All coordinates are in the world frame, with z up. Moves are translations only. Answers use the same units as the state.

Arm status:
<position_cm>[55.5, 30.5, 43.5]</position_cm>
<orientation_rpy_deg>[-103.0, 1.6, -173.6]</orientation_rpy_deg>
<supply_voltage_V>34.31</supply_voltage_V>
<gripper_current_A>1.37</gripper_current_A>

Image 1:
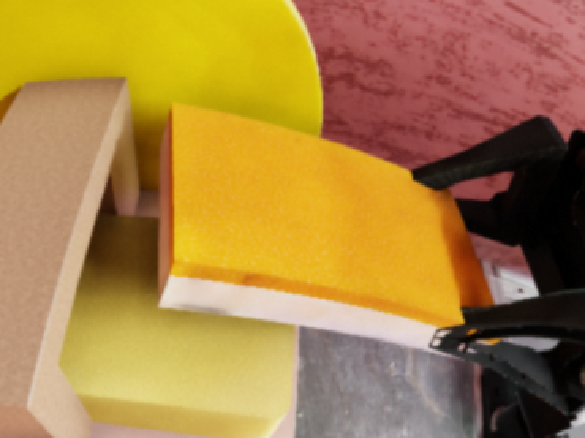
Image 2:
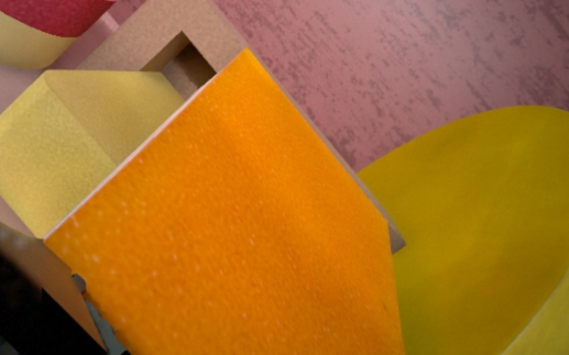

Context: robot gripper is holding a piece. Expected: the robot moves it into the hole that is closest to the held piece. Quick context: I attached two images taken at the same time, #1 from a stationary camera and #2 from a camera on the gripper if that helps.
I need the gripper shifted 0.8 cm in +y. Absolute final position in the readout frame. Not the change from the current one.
[55.5, 31.3, 43.5]
